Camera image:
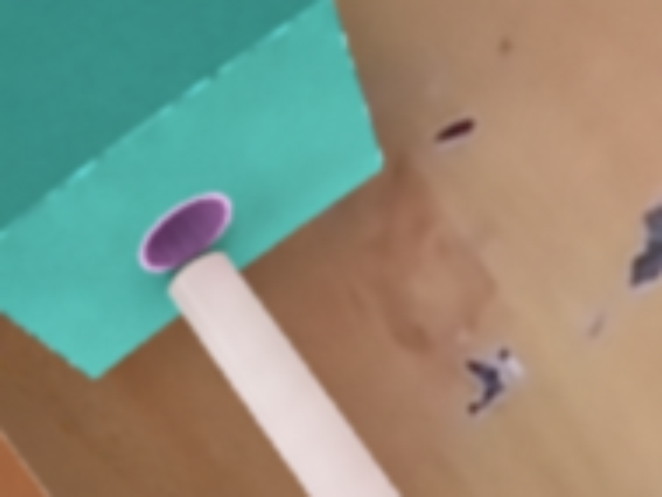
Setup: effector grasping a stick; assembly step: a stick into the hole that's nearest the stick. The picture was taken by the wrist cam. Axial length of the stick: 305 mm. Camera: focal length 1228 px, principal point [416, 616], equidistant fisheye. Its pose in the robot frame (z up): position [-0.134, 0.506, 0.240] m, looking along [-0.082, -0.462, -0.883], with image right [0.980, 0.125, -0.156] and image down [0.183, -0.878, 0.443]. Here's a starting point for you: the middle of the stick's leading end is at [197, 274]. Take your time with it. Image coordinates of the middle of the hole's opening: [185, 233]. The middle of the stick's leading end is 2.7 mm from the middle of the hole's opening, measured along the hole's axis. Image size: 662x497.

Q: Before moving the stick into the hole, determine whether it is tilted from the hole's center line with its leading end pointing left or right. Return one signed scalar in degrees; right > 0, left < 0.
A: 0
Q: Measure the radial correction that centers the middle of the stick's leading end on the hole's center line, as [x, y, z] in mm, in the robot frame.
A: [1.4, 6.0, 6.6]
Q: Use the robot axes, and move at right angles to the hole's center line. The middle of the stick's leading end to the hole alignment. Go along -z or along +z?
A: +z
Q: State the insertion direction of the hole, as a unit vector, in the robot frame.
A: [-0.73, 0.58, -0.37]
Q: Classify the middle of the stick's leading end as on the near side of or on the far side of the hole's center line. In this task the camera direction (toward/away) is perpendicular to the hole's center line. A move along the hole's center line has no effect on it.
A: Far side
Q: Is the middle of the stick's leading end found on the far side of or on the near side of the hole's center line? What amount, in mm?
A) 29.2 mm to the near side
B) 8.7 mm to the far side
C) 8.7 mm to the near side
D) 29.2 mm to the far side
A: B
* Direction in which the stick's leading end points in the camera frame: [-0.57, -0.81, 0.14]
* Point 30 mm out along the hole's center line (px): [295, 382]
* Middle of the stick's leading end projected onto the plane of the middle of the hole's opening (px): [188, 262]
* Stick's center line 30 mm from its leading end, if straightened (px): [304, 420]
